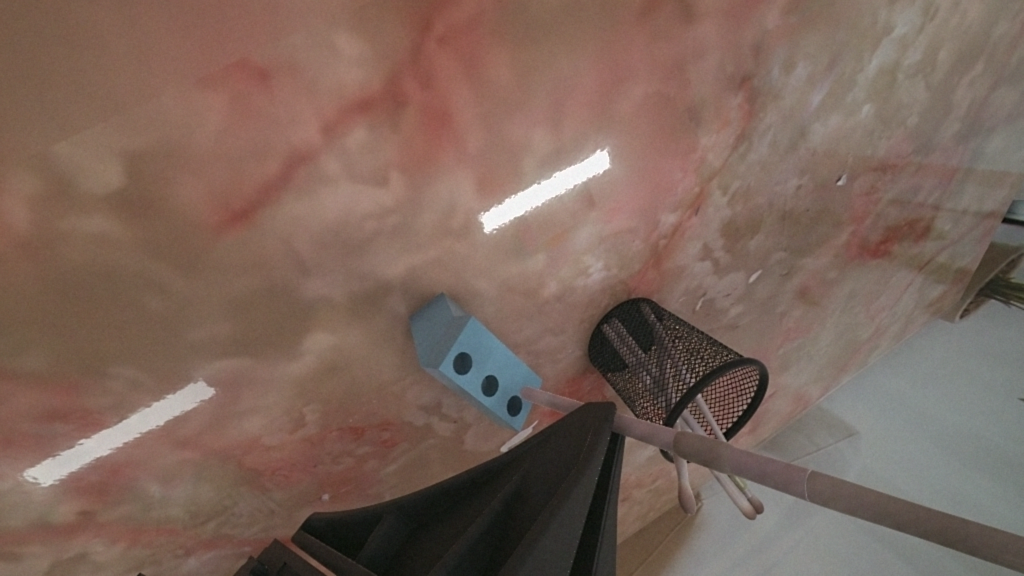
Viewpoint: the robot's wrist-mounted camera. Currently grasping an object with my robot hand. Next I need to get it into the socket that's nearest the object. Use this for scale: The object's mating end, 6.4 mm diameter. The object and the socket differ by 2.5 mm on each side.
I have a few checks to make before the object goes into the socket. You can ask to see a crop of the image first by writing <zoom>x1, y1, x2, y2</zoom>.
<zoom>460, 320, 590, 450</zoom>
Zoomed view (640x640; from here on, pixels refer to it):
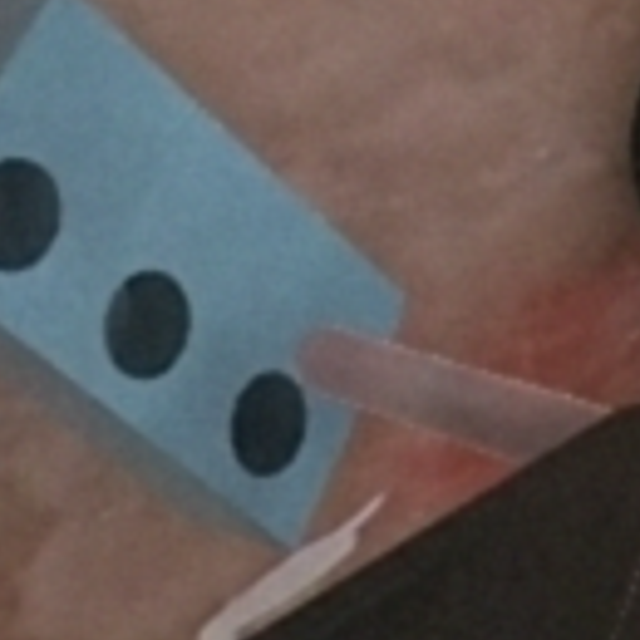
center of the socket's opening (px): (148, 324)
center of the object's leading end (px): (307, 353)
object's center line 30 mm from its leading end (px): (521, 423)
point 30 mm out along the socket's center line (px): (342, 359)
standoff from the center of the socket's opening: 20.5 mm
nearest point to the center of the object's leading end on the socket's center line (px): (275, 347)
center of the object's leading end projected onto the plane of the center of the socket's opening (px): (179, 330)
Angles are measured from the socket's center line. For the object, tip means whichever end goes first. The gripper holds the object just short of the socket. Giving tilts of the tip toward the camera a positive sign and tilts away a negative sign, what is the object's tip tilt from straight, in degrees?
-4°
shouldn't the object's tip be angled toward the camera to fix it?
yes
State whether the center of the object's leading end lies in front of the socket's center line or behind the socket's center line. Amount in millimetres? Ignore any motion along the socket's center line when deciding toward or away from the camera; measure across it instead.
behind, 4.4 mm
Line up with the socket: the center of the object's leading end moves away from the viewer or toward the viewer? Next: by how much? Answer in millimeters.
toward, 4.4 mm
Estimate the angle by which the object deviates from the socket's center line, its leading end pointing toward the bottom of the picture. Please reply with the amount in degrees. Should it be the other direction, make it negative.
-5
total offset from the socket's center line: 4.4 mm
